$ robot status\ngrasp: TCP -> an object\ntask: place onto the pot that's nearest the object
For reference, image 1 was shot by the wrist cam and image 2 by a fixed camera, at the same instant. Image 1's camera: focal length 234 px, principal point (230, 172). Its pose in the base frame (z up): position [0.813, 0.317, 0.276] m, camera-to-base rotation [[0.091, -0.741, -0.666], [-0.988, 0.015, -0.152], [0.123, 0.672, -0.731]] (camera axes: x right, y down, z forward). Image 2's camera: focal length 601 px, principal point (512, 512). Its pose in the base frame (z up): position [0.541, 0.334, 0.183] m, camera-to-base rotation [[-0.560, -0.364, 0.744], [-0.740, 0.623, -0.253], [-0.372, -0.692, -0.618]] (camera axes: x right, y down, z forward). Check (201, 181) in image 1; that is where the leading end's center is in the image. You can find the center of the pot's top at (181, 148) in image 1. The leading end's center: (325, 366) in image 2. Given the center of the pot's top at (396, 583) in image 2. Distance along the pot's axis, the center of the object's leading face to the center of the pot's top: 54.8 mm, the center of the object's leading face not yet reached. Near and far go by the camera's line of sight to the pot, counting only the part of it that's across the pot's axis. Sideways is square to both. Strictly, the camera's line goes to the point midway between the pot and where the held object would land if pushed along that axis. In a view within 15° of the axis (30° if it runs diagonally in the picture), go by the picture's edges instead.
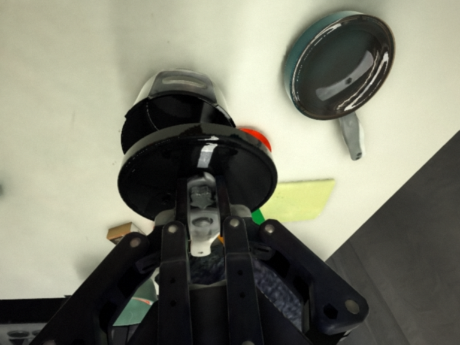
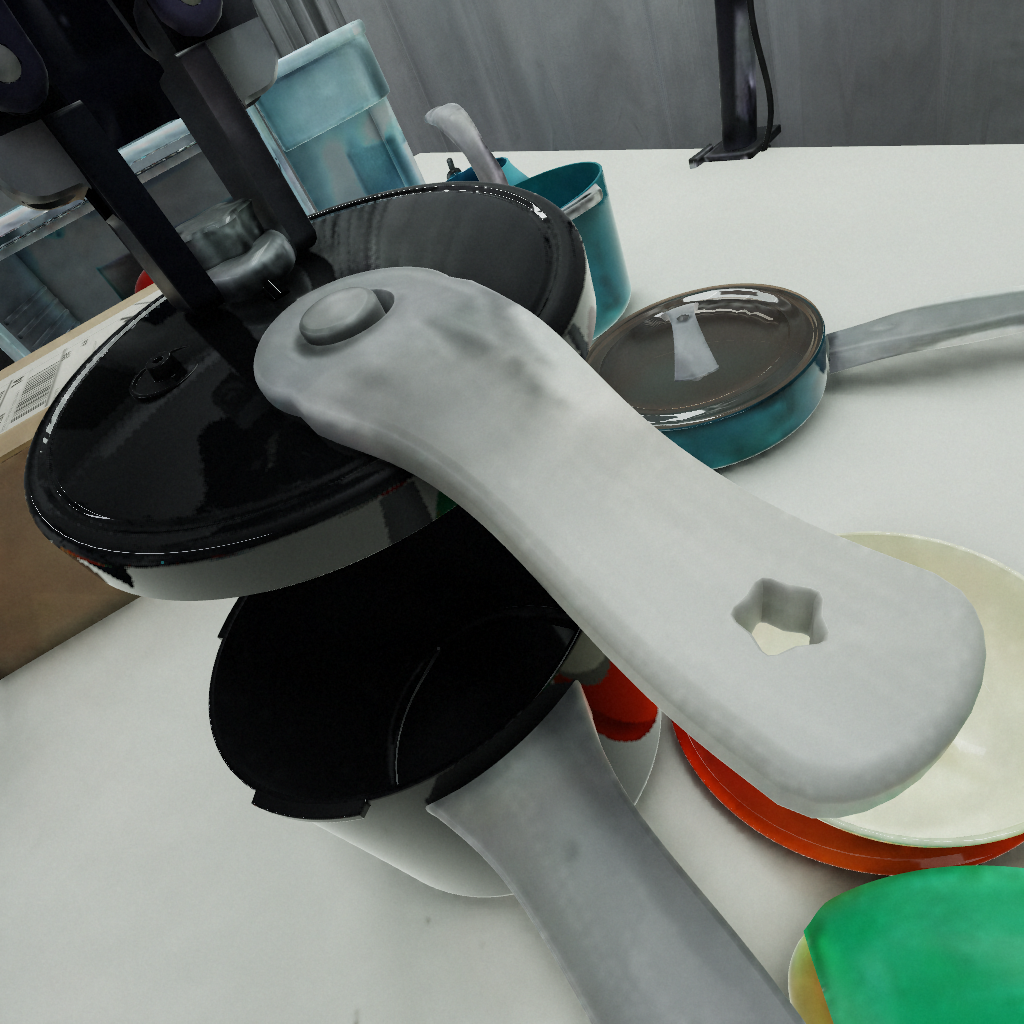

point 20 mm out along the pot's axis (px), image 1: (180, 161)
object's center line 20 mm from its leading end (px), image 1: (201, 202)
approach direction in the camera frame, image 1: [-0.12, -0.67, 0.73]
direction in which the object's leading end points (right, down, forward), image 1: [-0.11, -0.78, 0.62]
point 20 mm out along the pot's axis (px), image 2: (355, 532)
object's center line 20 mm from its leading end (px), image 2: (275, 286)
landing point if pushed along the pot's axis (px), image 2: (434, 530)
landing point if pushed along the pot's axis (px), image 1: (199, 142)

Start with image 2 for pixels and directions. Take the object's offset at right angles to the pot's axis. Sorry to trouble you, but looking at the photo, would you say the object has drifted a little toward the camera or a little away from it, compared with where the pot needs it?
away

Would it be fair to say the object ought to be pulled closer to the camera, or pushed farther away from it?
pulled

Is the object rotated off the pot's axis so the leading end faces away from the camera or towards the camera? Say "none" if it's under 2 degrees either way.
away

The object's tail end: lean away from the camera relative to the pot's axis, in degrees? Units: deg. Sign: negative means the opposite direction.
-9

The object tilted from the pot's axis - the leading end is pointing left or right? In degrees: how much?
1 degree left

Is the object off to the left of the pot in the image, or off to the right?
It's off to the right.

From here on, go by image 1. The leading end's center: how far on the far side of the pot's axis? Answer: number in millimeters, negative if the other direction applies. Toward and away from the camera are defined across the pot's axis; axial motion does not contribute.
-7.7

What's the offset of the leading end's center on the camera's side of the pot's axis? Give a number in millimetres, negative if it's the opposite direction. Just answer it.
7.7

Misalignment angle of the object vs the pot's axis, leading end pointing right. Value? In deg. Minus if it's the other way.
0

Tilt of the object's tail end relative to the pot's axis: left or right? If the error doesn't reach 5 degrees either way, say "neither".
neither
